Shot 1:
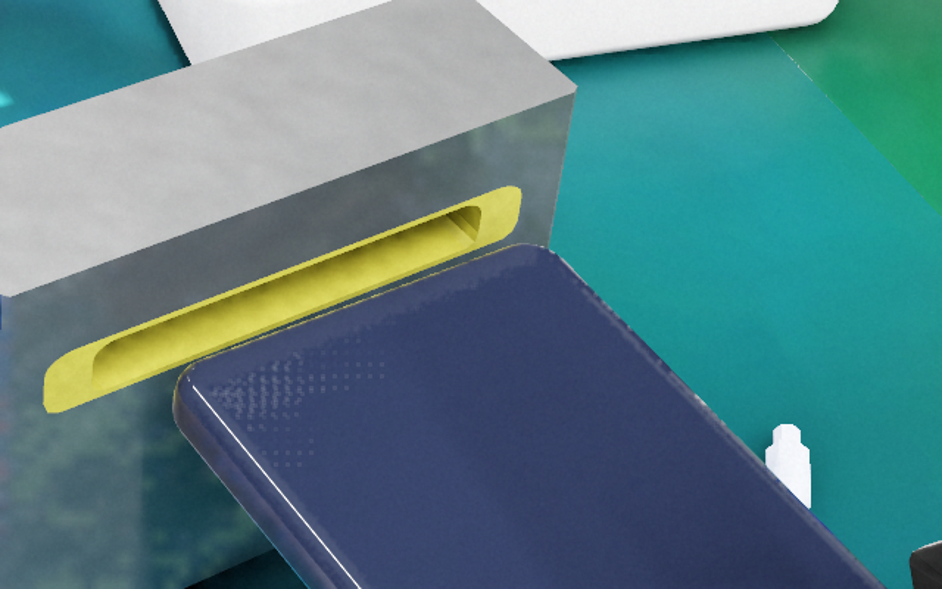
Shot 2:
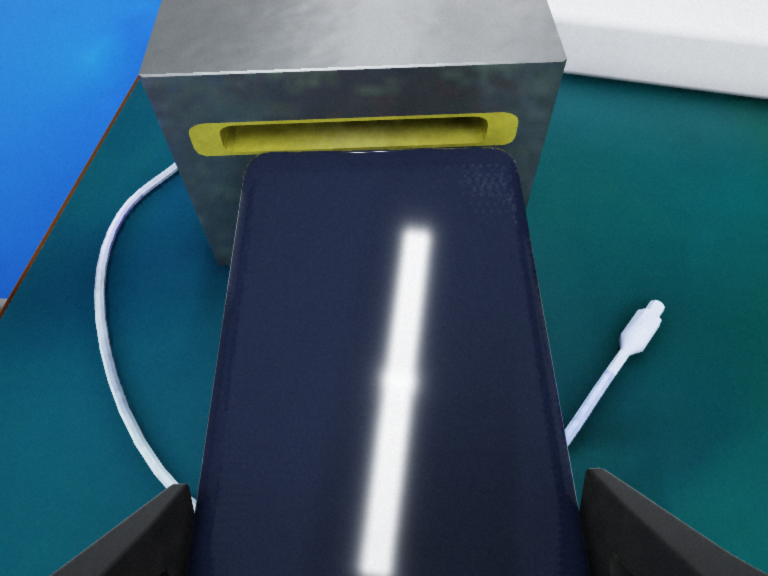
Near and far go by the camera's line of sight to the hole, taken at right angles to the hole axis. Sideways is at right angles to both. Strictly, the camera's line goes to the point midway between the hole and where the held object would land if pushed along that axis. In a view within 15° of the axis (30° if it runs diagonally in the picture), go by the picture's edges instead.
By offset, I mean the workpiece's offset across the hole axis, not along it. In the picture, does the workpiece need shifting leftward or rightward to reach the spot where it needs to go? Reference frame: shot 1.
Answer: It needs shifting leftward.
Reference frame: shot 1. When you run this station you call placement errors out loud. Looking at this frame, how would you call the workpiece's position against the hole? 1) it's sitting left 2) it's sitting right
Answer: 2
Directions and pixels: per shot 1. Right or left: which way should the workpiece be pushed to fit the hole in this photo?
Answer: It should be pushed to the left.
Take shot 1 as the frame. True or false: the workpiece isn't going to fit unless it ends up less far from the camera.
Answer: True
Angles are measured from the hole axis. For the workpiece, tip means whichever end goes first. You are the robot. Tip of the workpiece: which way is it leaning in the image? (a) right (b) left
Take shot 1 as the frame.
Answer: a
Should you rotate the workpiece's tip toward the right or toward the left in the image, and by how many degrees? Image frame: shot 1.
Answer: Toward the left, 3°
